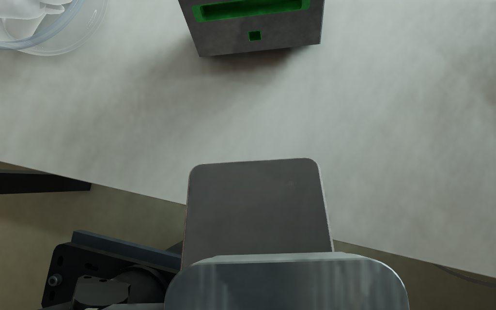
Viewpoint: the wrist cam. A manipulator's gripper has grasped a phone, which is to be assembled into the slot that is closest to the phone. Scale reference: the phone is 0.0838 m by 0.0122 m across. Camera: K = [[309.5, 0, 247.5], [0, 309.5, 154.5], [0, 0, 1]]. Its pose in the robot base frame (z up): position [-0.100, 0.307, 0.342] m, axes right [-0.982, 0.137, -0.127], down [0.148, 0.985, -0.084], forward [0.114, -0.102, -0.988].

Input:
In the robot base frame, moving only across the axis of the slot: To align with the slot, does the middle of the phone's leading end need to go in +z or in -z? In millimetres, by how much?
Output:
4 mm +z
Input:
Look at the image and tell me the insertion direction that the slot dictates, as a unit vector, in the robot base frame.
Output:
[-0.07, -0.93, -0.36]
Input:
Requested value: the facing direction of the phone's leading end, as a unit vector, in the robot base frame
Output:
[-0.04, -0.89, -0.46]
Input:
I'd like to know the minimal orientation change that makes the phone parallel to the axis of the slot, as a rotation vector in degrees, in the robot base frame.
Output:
[-6, 1, -1]
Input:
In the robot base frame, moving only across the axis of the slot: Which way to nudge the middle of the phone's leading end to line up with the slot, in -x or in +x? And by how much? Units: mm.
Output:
1 mm -x
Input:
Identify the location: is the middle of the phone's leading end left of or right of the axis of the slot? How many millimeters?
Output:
0 mm
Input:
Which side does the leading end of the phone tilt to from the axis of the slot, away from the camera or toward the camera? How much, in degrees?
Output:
6° away
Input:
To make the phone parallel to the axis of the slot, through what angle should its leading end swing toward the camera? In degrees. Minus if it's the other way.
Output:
6
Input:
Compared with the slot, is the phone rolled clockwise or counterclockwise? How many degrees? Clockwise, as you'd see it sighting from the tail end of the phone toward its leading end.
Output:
3° clockwise
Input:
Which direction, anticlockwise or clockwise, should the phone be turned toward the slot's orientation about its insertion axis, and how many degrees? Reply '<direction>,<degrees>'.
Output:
anticlockwise,3
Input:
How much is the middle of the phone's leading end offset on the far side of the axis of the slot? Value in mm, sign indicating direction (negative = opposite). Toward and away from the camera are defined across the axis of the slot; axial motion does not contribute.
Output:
5
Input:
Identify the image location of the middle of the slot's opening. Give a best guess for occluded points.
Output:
(250, 7)
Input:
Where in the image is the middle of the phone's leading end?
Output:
(253, 163)
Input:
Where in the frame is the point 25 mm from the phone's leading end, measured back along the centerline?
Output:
(255, 198)
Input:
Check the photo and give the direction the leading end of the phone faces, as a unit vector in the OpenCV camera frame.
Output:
[-0.02, -0.84, 0.54]
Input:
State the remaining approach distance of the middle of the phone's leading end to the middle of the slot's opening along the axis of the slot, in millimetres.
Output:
145 mm
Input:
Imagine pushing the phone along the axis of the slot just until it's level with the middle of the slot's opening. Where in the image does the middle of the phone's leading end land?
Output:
(250, 12)
